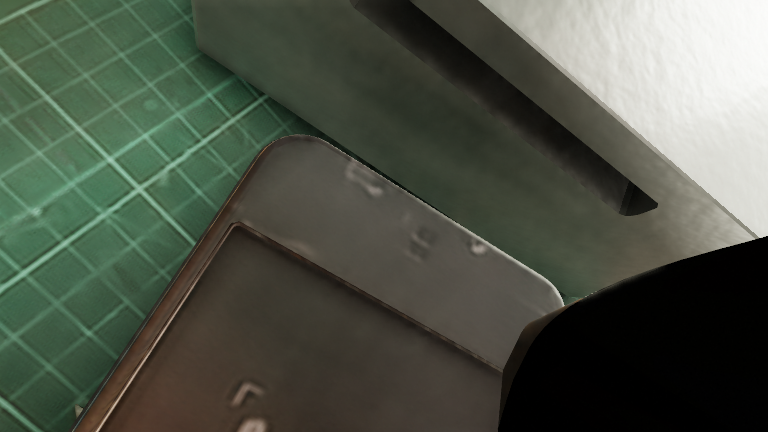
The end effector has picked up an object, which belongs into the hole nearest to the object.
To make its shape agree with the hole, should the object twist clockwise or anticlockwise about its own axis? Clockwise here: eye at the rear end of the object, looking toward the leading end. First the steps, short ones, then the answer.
Across its leading end, its midline runs from (307, 128) to (554, 283)
Matched to the hole, that would run from (309, 123) to (546, 283)
So it's rolled about 5° anticlockwise
Final answer: Clockwise
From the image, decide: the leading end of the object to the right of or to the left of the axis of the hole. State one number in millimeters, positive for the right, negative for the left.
-5.5
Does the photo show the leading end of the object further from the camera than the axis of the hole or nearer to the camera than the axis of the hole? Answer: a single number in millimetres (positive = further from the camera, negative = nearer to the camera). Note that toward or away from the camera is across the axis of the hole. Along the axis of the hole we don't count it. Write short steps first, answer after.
Leading end at (438, 210), hole at (516, 112)
Gap along the axis ≈ 20.0 mm
Pushed straight in, it lands at (477, 131)
Its miss has a component of 32.1 px further from the camera
Scale that way ≈ 3.07 px/mm
Offset = 32.1 / 3.07 = 10.5 mm
Final answer: 10.5
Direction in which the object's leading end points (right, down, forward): [0.45, -0.84, 0.30]
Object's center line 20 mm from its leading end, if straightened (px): (394, 303)
